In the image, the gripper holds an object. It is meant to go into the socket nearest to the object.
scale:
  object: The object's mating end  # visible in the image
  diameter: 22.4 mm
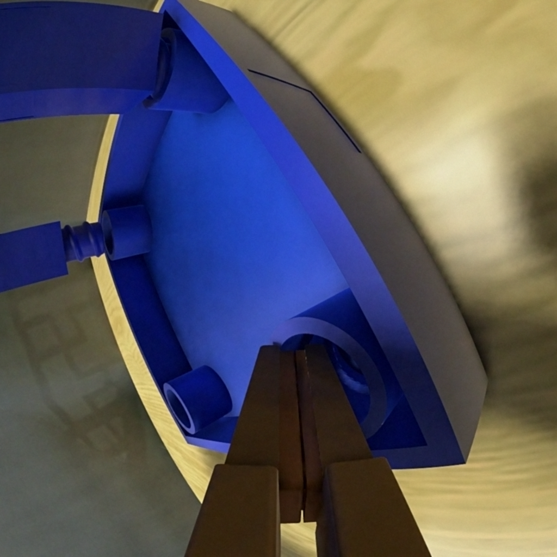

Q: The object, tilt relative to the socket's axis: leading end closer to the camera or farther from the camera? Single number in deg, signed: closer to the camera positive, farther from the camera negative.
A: 2

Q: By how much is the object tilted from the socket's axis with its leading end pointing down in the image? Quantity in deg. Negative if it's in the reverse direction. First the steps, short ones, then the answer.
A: Leading end at (101, 238)
50 mm back along its center line: (24, 254)
If it were straight, that would be at (24, 256)
The difference has a component of 1.2 px up in the image
At about 1.77 px/mm, that's 1.2 / 1.77 = 0.7 mm
Its rear end leans asin(0.7 / 50) = 1° that way, so its leading end points down in the image
Answer: 1

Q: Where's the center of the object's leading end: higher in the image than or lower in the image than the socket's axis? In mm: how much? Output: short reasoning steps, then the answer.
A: Leading end at (101, 238), socket at (107, 235)
Gap along the axis ≈ 4.7 mm
Pushed straight in, it lands at (108, 236)
Its miss has a component of 1.1 px down in the image
Scale that way ≈ 1.61 px/mm
Offset = 1.1 / 1.61 = 0.7 mm
Answer: Lower, 0.7 mm

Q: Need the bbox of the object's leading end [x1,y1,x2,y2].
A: [98, 221, 104, 254]

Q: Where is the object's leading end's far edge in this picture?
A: (99, 238)

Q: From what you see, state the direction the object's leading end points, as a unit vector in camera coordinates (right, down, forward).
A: [0.71, -0.22, 0.67]

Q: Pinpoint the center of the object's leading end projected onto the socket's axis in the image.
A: (100, 237)
